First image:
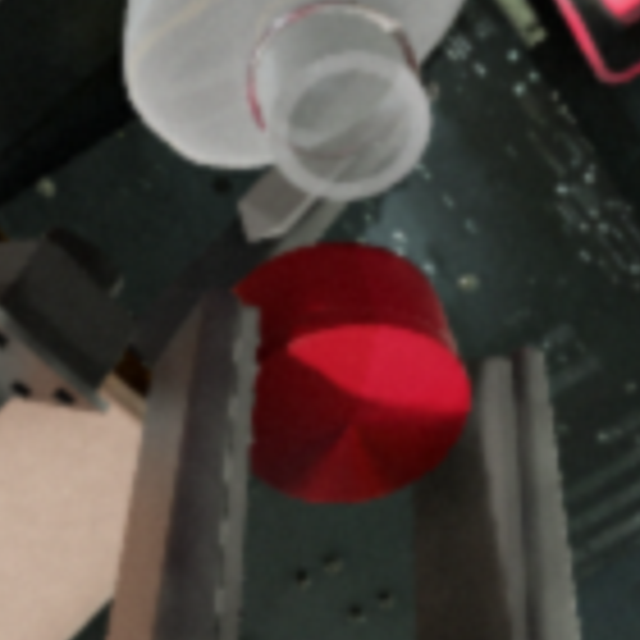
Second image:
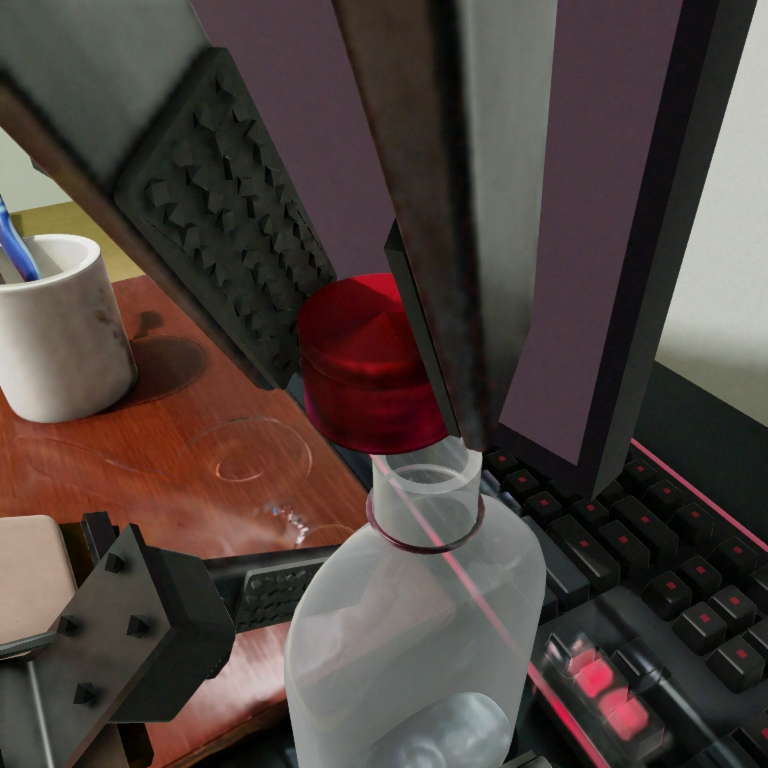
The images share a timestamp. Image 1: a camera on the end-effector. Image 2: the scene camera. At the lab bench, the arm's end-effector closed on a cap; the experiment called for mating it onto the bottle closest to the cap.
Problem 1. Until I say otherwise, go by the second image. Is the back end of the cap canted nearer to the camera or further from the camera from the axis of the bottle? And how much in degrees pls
0.2° nearer
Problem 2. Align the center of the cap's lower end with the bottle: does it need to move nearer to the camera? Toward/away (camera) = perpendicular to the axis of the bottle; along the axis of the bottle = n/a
no
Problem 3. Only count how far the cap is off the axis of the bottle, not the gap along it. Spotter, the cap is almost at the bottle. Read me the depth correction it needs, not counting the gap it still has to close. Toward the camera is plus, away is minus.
-16.4 mm
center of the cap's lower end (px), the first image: (330, 335)
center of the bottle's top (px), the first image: (350, 128)
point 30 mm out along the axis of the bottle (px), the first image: (390, 231)
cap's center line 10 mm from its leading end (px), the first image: (342, 382)
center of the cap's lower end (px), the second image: (387, 397)
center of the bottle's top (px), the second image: (427, 454)
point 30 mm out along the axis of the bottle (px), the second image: (430, 343)
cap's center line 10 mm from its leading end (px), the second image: (386, 351)
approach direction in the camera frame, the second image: [0.02, 0.80, 0.59]
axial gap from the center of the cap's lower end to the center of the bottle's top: 28.9 mm
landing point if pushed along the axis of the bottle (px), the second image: (389, 507)
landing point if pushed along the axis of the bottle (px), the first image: (302, 225)
